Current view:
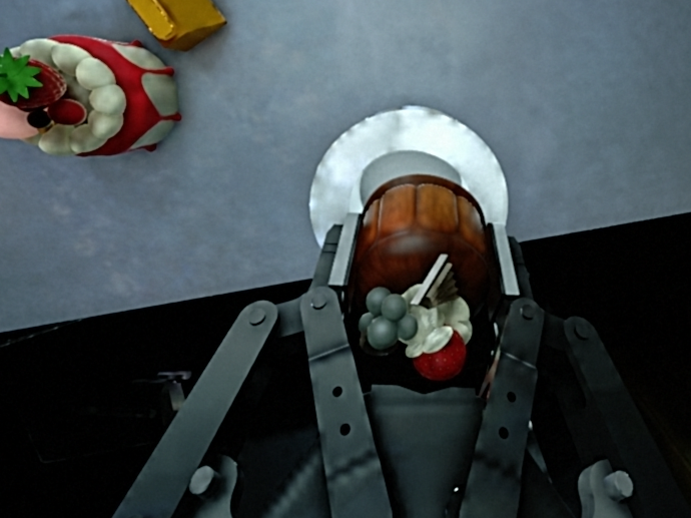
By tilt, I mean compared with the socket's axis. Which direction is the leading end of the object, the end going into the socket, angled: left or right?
right
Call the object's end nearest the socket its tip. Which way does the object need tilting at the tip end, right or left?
Left
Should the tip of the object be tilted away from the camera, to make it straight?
Yes
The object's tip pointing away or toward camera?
toward
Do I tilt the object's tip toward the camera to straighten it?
No.
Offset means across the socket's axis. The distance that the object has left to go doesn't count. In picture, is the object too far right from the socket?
Yes
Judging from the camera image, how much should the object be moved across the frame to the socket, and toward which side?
6.0 mm toward the left
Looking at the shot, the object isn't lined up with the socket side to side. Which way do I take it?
Left
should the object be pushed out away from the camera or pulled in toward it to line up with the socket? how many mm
pulled in toward the camera, 5.9 mm
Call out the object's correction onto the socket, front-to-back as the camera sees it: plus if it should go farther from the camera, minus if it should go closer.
-5.9 mm
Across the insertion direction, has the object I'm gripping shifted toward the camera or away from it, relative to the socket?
It has shifted away from the camera.
